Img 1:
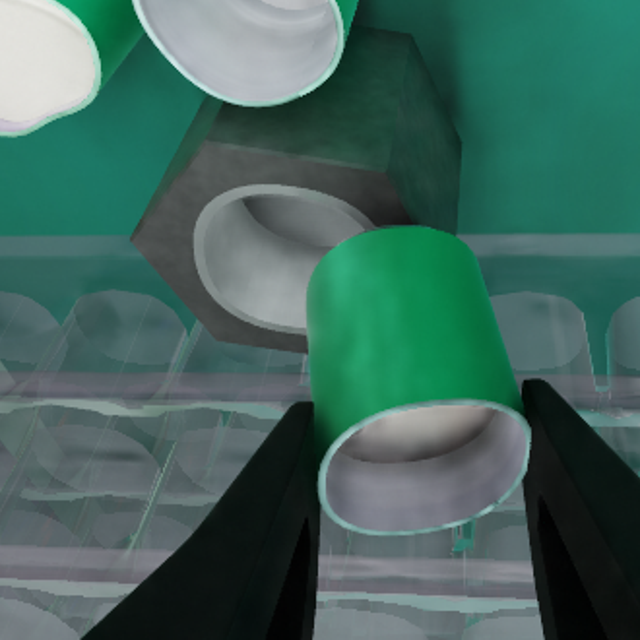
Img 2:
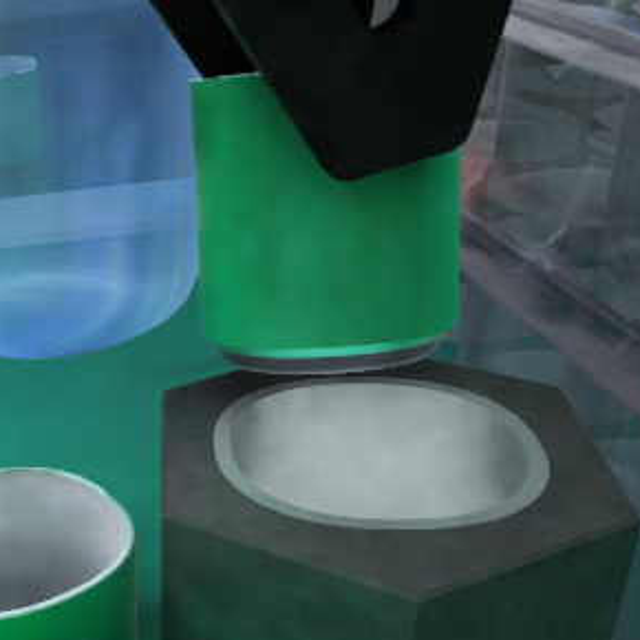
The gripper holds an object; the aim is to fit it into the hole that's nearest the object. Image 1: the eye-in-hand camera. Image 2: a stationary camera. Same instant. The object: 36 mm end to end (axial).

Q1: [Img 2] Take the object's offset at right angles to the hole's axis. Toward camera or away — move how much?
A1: 16 mm toward the camera.

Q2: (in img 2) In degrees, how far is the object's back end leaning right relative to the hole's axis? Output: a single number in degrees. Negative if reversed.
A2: -5

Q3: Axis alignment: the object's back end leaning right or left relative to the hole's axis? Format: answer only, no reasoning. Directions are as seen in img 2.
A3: Left

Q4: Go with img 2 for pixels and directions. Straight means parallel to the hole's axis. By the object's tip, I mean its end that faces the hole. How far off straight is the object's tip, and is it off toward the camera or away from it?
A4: 13°, toward the camera

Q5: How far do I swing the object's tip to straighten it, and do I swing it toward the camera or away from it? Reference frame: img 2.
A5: 13°, away from the camera

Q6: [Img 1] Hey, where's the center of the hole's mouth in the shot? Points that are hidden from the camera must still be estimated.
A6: (291, 266)

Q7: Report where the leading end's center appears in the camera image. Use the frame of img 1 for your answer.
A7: (390, 279)

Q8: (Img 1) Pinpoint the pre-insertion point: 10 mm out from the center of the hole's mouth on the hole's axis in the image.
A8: (278, 311)

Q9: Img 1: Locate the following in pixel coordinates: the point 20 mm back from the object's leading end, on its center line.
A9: (408, 377)

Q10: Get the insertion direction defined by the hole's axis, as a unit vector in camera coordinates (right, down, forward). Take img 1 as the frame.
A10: [0.07, -0.63, 0.77]

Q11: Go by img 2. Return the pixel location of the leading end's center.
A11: (325, 356)

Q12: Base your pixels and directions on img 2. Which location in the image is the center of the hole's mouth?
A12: (373, 445)

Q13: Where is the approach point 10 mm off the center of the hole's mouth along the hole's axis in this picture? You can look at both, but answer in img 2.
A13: (381, 368)

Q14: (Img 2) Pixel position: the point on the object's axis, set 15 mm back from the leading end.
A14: (323, 238)

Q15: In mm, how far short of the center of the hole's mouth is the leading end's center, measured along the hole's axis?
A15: 3 mm

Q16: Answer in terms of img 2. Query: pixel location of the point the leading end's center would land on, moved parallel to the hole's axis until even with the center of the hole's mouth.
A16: (323, 376)

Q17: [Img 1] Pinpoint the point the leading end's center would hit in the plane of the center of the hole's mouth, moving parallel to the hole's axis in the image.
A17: (392, 266)

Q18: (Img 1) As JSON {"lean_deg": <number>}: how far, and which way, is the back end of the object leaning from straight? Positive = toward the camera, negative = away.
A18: {"lean_deg": 4}

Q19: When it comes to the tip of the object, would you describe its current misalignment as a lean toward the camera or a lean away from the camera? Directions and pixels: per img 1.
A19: Away
